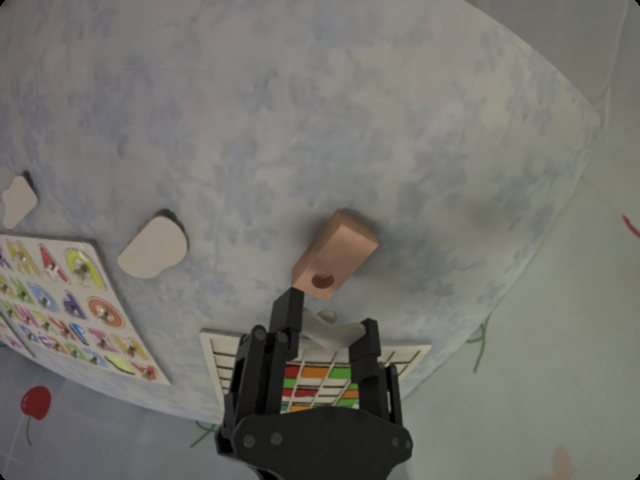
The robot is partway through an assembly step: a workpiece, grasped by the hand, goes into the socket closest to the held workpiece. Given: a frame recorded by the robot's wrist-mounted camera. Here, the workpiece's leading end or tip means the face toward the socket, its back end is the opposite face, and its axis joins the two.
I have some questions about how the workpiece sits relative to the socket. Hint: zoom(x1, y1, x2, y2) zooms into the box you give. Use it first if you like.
zoom(280, 260, 390, 370)
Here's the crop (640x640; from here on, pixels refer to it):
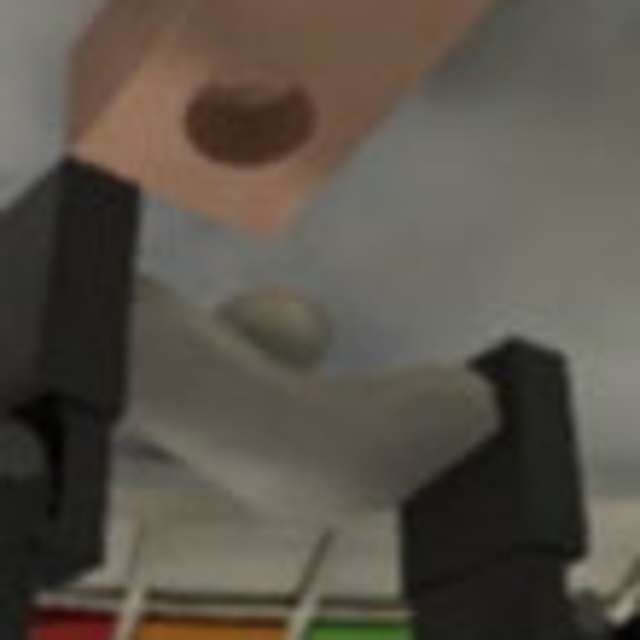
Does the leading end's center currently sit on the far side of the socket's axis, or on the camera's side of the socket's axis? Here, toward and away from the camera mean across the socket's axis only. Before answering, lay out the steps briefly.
Leading end at (265, 310), socket at (249, 120)
Gap along the axis ≈ 22.8 mm
Pushed straight in, it lands at (249, 146)
Its miss has a component of 25.1 px away from the camera
Scale that way ≈ 6.67 px/mm
Offset = 25.1 / 6.67 = 3.8 mm
=> far side
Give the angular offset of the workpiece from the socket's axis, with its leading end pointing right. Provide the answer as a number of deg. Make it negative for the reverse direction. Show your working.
Leading end at (265, 310)
10 mm back along its center line: (274, 393)
If it were straight, that would be at (273, 392)
The difference has a component of 0.9 px right
At about 10.81 px/mm, that's 0.9 / 10.81 = 0.1 mm
Its back end leans asin(0.1 / 10) = 1° that way, so its leading end points left
=> -1
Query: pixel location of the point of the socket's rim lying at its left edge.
(182, 127)
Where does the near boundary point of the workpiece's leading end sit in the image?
(261, 275)
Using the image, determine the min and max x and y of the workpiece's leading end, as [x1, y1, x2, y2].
[210, 275, 320, 343]
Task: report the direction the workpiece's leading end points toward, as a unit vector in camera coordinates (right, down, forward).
[-0.07, -0.58, 0.81]
